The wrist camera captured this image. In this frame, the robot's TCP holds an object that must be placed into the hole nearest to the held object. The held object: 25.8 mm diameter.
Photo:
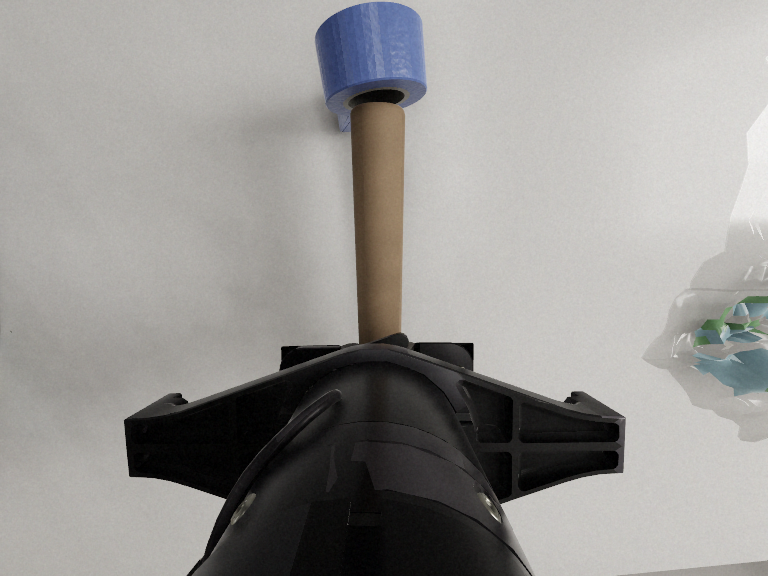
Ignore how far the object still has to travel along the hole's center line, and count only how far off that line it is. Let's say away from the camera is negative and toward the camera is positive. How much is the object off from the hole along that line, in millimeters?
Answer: +3.2 mm

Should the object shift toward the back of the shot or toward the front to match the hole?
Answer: Toward the back

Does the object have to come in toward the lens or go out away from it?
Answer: out

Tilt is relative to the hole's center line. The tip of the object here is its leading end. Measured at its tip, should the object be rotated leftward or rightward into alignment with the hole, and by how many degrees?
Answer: Leftward, 7°
